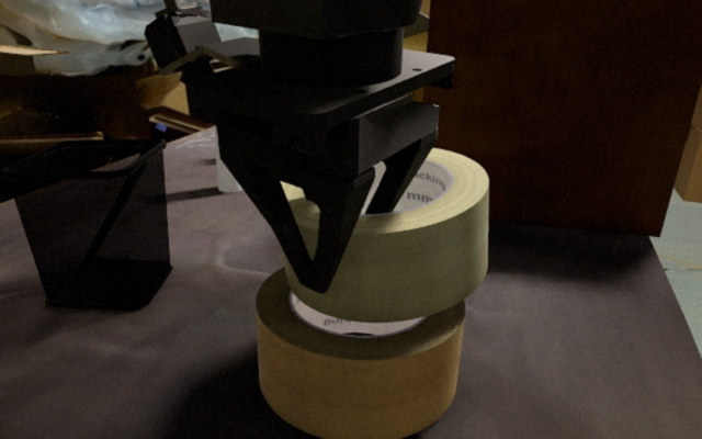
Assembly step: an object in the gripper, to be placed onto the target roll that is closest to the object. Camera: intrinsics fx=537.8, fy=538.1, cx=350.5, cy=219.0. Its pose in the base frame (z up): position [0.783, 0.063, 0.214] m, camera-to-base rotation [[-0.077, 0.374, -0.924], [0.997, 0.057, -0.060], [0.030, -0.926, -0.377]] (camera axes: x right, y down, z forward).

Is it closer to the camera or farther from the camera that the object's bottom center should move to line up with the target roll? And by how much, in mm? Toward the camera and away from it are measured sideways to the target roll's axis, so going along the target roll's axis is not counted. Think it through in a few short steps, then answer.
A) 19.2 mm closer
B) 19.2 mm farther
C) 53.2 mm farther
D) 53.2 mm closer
Bottom at (385, 260), target roll at (360, 296)
Gap along the axis ≈ 12.8 mm
Pushed straight on, it lands at (384, 280)
Its miss has a component of 16.9 px farther from the camera
Scale that way ≈ 0.88 px/mm
Offset = 16.9 / 0.88 = 19.2 mm
Answer: A
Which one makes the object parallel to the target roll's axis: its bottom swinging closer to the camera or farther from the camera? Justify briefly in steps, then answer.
Bottom at (385, 260)
30 mm back along its center line: (381, 213)
If it were straight, that would be at (388, 210)
The difference has a component of 1.8 px closer to the camera
At about 0.67 px/mm, that's 1.8 / 0.67 = 2.7 mm
Its rear end leans asin(2.7 / 30) = 5° that way, so its bottom points farther from the camera
Answer: closer
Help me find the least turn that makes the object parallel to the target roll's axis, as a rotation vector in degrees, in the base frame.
[-7, -5, 0]
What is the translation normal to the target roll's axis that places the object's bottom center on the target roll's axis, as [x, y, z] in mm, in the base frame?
[19.3, -12.5, 0.0]
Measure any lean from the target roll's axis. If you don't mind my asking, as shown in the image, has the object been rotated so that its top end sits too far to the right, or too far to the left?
Its top end sits 7° too far to the left.
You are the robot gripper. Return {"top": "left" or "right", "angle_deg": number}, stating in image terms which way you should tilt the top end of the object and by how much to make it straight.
{"top": "right", "angle_deg": 7}
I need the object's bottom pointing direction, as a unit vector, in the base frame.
[-0.09, 0.12, -0.99]
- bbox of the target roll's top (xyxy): [256, 251, 465, 360]
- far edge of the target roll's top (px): (364, 251)
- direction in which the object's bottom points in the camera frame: [0.10, 0.89, 0.45]
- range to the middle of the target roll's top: 29.4 cm
